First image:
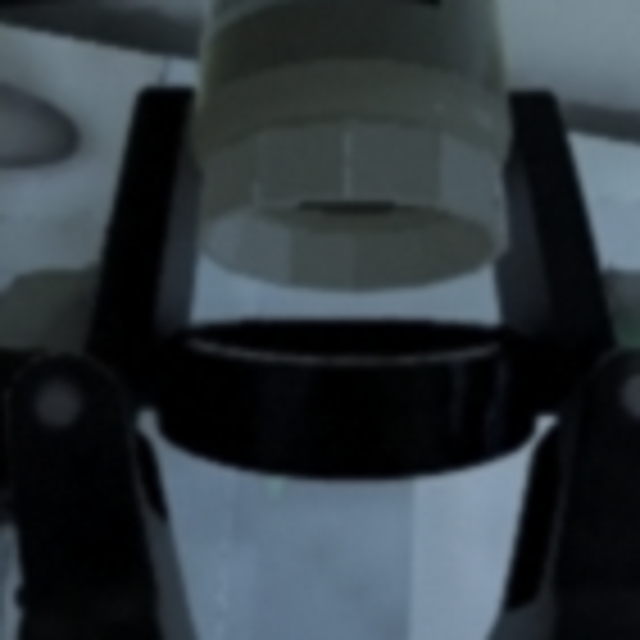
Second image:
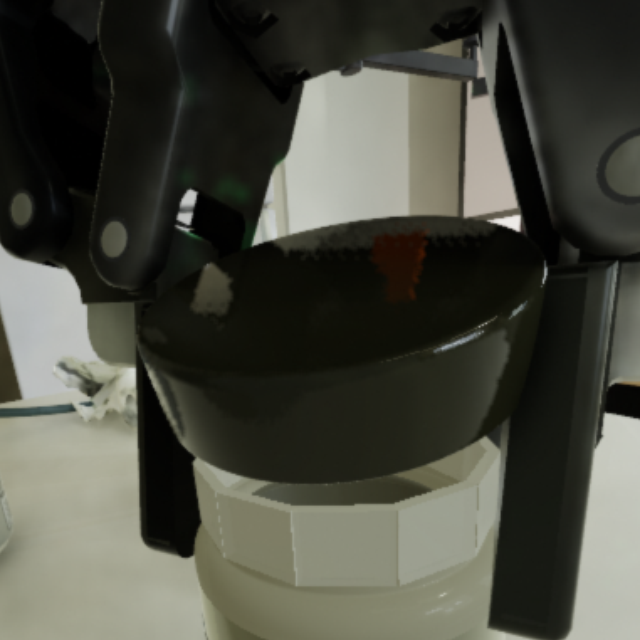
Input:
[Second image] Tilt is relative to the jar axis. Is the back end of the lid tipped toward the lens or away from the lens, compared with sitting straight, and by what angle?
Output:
Toward the lens, 19°
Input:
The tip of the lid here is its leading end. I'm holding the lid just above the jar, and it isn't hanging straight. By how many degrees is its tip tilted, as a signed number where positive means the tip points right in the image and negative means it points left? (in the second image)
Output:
5°
